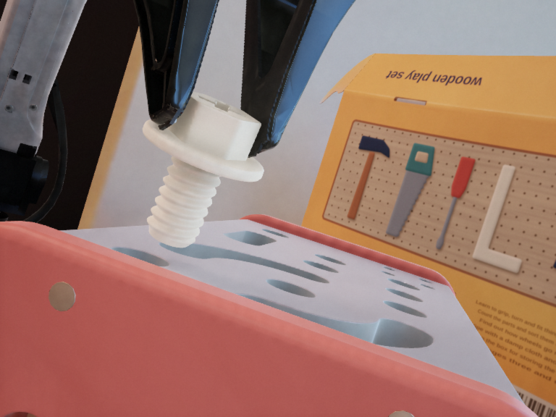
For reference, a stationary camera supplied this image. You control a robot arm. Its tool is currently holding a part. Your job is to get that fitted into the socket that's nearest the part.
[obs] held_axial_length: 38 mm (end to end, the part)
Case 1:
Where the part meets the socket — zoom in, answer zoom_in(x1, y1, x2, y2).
zoom_in(80, 50, 320, 290)
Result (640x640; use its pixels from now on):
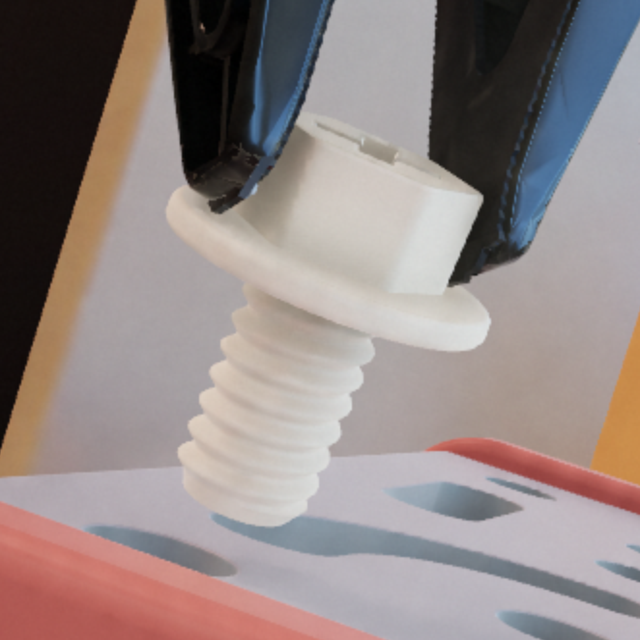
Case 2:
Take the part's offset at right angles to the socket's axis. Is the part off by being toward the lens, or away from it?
Away from the lens, 3.8 mm.
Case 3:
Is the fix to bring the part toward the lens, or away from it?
Toward the lens, 3.8 mm.
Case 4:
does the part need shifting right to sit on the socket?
no
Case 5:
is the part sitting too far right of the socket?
yes
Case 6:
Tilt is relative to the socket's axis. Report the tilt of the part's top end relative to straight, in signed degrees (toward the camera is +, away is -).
+11°
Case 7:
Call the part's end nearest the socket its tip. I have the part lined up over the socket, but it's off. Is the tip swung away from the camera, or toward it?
Away from the camera.
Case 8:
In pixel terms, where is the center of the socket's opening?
(161, 550)
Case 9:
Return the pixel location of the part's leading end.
(239, 499)
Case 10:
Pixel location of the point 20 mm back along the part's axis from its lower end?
(311, 322)
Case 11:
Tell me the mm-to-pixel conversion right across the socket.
10.3
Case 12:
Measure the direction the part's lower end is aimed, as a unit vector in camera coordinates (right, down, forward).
[-0.40, 0.89, 0.24]
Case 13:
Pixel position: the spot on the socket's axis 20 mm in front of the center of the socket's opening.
(221, 357)
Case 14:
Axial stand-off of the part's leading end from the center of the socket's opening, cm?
0.65 cm
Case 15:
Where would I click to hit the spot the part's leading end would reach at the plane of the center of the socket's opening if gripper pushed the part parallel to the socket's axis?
(220, 559)
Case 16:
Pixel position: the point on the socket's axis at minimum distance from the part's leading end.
(180, 488)
